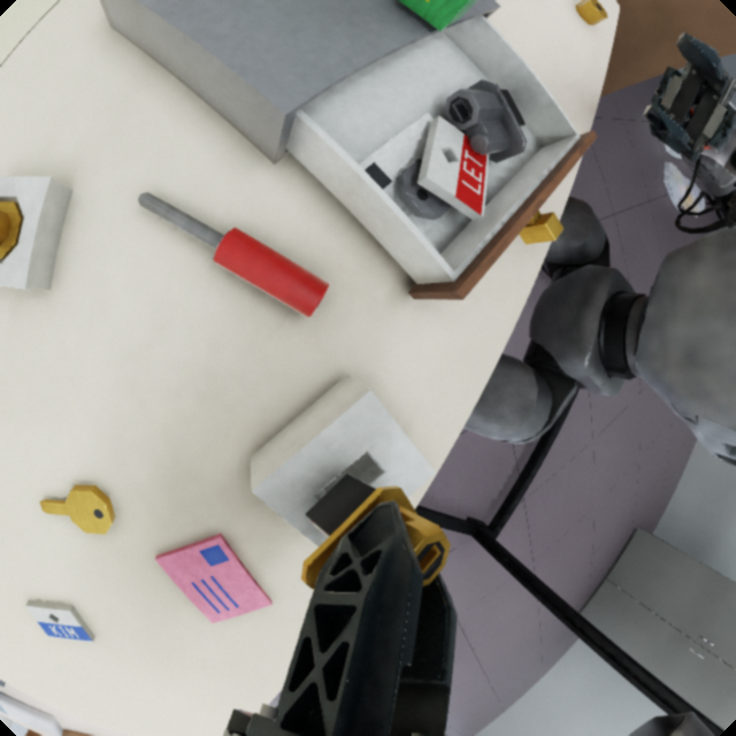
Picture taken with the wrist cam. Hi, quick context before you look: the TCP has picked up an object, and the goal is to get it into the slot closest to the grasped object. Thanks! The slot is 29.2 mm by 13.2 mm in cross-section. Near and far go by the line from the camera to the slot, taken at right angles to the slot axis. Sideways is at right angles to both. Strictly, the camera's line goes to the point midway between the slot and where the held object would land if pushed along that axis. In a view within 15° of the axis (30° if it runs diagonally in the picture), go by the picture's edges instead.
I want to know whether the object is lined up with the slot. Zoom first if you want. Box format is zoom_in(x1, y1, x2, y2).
zoom_in(220, 400, 460, 640)
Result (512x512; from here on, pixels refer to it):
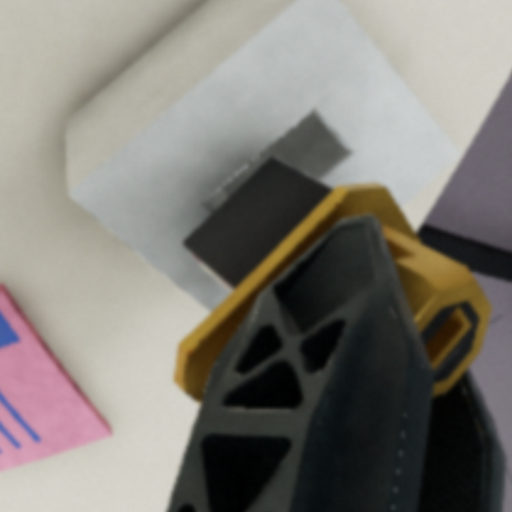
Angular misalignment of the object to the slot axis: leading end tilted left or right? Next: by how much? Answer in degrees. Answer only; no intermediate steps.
18.8° left
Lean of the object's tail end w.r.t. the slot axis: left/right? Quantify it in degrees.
18.8° right
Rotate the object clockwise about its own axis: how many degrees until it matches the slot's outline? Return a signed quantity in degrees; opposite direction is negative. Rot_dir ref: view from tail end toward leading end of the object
-7.2
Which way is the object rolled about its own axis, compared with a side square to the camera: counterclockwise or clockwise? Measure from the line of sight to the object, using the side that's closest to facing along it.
clockwise
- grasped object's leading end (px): (237, 212)
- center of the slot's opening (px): (278, 178)
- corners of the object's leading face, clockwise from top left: (177, 241), (271, 152), (293, 183), (204, 270)
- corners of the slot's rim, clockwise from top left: (202, 203), (314, 109), (352, 151), (245, 241)
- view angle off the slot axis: 33.2°
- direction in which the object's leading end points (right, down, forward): [-0.60, -0.07, 0.80]
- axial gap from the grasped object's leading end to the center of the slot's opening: 5.1 mm
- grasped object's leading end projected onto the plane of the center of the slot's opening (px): (232, 199)
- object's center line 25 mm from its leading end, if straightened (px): (271, 284)
